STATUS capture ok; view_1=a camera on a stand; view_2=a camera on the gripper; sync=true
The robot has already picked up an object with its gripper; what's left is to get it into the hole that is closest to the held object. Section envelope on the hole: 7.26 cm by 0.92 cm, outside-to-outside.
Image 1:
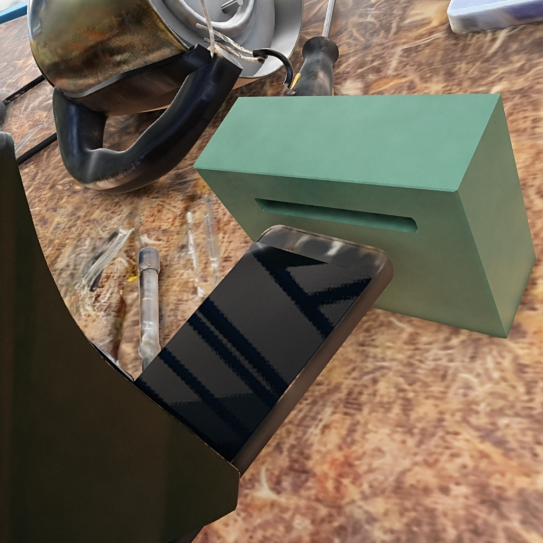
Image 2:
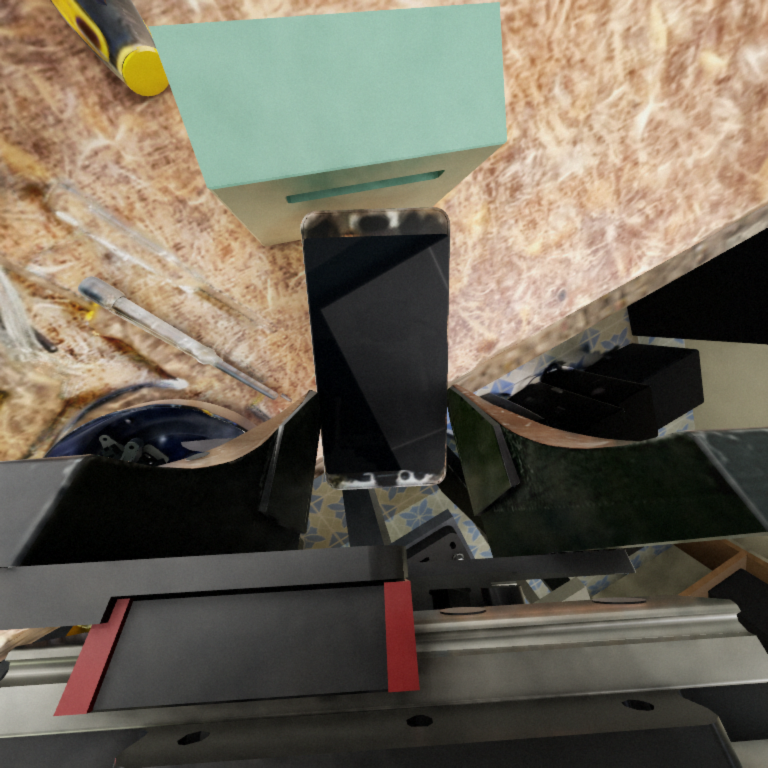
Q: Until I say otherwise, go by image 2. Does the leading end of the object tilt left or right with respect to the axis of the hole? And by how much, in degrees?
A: right, 10°
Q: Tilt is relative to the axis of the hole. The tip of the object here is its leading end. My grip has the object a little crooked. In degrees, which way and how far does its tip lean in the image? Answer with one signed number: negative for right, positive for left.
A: -10°
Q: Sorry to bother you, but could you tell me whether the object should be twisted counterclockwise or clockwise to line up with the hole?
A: Clockwise
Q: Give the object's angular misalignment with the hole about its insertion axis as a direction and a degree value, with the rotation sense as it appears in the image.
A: anticlockwise 11 deg
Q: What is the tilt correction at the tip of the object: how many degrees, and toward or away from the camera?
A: 6° toward the camera
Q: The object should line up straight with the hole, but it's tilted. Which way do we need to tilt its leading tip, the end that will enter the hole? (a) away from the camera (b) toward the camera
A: b
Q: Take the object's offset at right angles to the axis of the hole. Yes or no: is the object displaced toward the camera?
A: No
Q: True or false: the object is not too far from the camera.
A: False
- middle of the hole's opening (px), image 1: (330, 214)
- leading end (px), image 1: (331, 240)
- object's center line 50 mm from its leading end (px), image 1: (248, 341)
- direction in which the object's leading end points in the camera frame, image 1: [0.62, -0.74, 0.26]
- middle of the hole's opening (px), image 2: (367, 186)
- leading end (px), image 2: (375, 210)
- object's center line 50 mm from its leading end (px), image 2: (379, 318)
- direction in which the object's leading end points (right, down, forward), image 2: [-0.04, -0.97, -0.23]
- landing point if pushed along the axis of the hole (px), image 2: (371, 190)
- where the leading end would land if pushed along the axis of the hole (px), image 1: (340, 223)
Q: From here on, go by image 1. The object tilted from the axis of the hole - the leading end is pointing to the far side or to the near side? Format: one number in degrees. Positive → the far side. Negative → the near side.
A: -4
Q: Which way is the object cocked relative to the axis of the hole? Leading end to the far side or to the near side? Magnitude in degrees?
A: near side, 4°
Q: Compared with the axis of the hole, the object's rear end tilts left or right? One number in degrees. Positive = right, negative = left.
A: -11
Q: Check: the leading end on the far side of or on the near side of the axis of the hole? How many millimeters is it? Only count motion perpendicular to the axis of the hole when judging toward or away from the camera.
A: far side, 2 mm
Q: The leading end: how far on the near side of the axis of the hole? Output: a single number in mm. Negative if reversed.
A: -2
